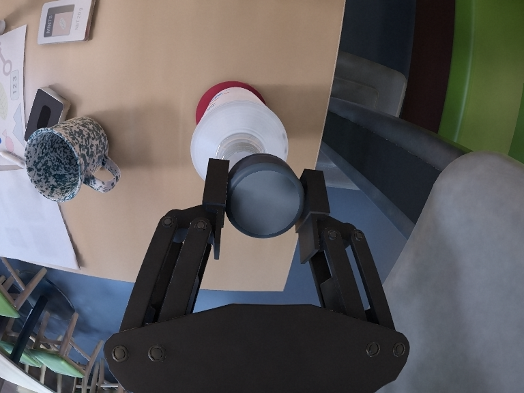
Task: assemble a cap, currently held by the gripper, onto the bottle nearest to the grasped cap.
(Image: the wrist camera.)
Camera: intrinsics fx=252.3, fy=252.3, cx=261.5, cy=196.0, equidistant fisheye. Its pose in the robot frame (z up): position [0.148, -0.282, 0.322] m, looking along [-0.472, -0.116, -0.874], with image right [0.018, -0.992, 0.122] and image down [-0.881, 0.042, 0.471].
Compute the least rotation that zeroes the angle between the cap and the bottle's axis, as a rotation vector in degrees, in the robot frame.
[1, -7, 0]
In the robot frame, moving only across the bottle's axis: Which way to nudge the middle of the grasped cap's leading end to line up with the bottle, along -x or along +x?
-x
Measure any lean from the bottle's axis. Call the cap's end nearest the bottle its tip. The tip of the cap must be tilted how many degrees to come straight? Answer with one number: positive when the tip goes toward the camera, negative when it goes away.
+7°
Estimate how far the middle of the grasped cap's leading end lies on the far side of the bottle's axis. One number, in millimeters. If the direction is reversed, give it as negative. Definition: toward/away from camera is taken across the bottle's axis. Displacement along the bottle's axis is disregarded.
-3.0
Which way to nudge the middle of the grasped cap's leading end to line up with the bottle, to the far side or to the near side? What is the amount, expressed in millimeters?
3.0 mm to the far side
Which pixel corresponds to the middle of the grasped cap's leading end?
(260,188)
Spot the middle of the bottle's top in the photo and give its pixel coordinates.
(243,171)
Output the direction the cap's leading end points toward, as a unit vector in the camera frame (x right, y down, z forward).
[-0.10, -0.36, 0.93]
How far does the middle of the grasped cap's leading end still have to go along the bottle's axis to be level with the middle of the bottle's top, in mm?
28.9 mm
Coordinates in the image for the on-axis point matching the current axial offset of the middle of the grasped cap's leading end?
(246,197)
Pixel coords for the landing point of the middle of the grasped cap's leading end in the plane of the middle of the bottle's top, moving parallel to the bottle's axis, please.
(254,164)
